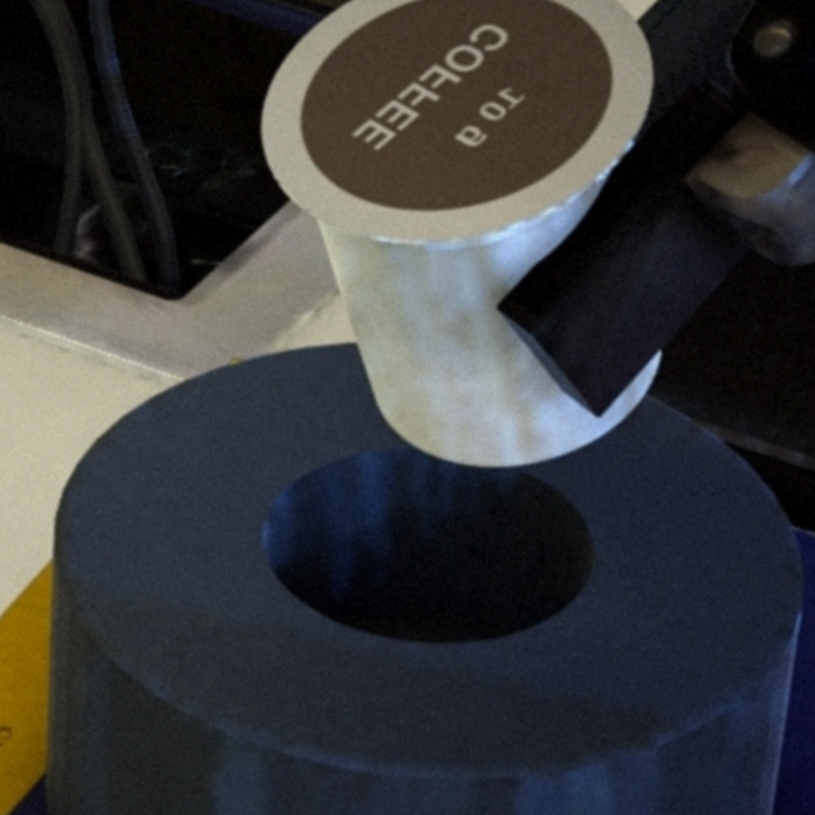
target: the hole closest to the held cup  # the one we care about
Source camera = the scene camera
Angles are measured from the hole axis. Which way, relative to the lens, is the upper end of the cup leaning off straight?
Toward the lens

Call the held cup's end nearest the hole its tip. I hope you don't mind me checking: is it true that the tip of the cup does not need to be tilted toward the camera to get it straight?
No

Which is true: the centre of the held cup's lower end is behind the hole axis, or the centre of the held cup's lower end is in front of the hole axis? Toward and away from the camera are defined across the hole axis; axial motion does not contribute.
in front

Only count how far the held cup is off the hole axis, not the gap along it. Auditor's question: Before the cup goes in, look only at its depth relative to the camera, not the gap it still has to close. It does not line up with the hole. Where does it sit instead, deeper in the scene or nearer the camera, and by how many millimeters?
Nearer the camera, 12 mm
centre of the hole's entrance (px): (428, 543)
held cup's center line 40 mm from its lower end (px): (465, 137)
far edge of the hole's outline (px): (438, 449)
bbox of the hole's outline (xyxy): [263, 449, 594, 642]
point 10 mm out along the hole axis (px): (433, 482)
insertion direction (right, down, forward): [-0.04, 0.81, 0.59]
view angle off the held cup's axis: 45 degrees
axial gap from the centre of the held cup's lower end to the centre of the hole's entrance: 38 mm
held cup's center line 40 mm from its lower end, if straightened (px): (544, 89)
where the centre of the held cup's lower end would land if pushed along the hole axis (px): (493, 603)
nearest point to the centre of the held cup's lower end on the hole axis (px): (449, 303)
